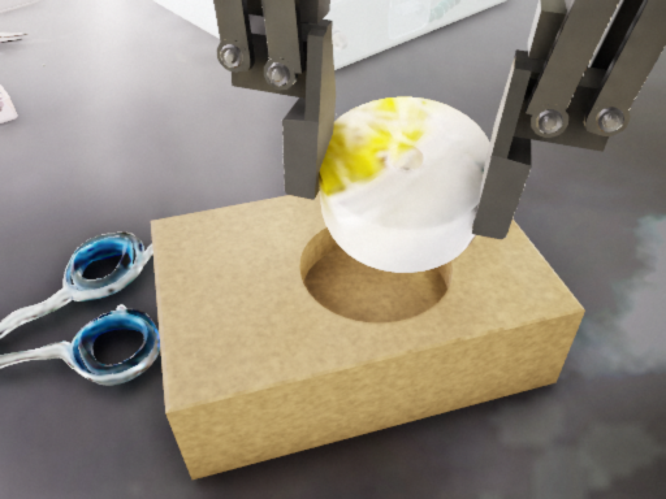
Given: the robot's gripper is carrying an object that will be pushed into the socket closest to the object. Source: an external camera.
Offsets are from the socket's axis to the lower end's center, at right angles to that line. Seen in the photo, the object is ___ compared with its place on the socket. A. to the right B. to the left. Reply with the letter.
A
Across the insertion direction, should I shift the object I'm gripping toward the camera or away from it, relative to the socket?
I should shift it toward the camera.
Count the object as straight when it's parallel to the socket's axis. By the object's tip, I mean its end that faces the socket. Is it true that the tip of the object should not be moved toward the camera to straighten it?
No
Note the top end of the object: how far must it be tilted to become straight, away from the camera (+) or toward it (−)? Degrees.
14.9°
